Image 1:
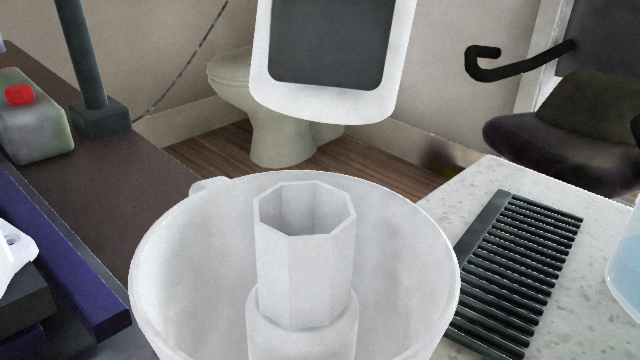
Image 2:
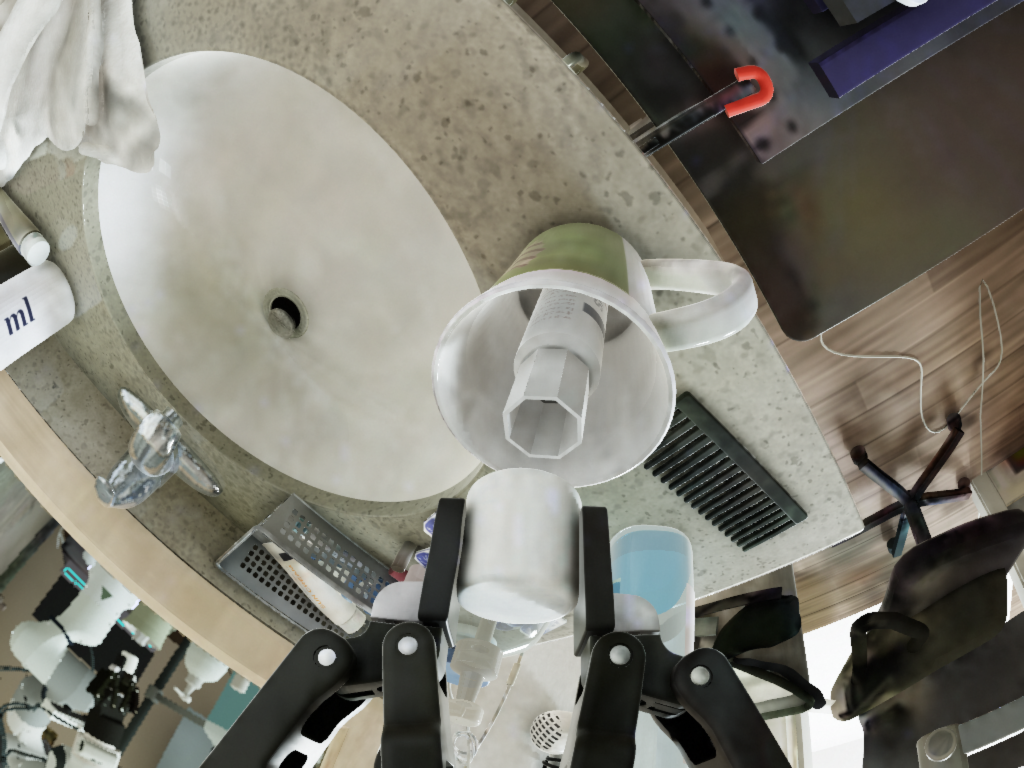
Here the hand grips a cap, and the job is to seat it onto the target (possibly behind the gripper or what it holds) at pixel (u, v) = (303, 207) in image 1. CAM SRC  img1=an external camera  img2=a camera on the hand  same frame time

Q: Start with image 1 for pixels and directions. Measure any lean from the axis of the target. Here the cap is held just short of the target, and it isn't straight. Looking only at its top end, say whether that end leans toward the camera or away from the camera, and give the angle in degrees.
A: Away from the camera, 8°
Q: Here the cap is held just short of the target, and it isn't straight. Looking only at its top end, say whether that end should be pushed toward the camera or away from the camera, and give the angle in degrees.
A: Toward the camera, 8°
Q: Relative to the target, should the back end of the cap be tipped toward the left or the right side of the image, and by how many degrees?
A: Toward the left side, 7 degrees
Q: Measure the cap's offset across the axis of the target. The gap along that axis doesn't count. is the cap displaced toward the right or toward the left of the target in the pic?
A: toward the right
